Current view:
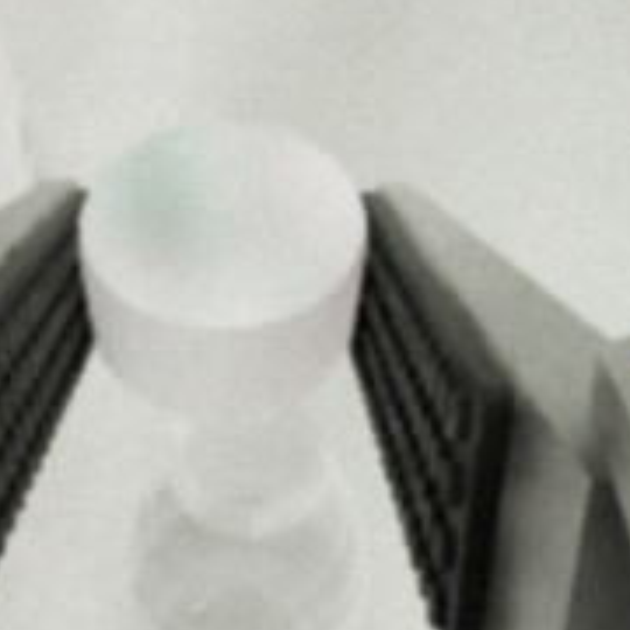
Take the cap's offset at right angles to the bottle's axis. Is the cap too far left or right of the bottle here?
left
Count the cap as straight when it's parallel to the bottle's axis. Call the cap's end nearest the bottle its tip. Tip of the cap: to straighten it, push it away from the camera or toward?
Away
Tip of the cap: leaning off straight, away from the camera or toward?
Toward
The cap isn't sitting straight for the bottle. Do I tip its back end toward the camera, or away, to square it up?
Toward
